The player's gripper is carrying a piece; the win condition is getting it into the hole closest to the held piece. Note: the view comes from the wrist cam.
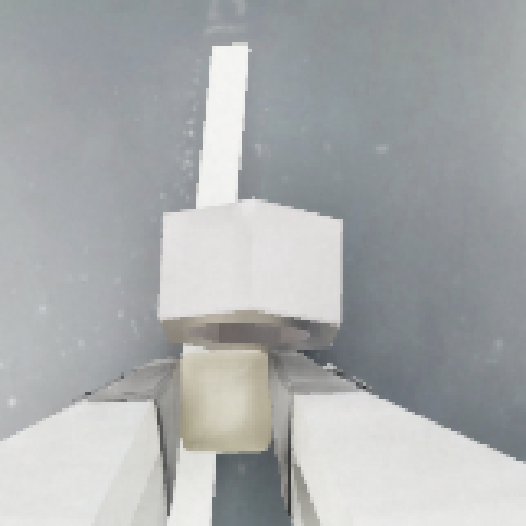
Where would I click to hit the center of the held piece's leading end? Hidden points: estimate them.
[224, 352]
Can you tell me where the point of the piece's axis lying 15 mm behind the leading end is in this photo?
[226, 438]
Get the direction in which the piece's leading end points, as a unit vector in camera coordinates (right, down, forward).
[-0.03, -0.97, 0.25]
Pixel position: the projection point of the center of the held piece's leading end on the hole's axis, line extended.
[248, 343]
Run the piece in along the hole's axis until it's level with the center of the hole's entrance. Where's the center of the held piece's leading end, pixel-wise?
[224, 343]
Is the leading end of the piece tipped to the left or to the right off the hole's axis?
left
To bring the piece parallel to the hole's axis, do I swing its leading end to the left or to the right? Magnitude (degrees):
right, 3.7 degrees
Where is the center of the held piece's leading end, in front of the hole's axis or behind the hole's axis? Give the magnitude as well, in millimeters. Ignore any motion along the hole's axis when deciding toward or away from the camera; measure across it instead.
Hard to tell from this view: somewhere between 3.0 mm behind and 13.0 mm behind. I'd look again from closer, or from another side.
